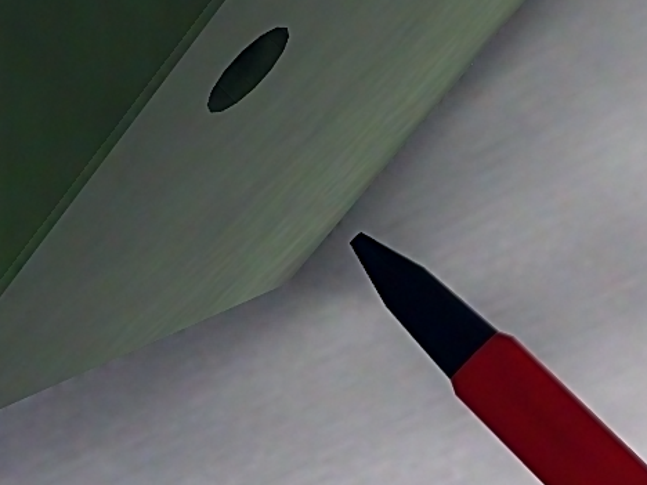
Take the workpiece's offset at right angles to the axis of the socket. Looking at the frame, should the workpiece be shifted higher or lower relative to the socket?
Higher
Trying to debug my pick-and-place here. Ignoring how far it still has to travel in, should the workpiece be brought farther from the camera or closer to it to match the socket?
Farther
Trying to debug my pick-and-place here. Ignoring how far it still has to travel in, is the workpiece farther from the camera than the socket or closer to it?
Closer
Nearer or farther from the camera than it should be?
nearer
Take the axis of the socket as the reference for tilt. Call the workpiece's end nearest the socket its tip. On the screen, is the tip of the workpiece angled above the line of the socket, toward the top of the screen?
Yes
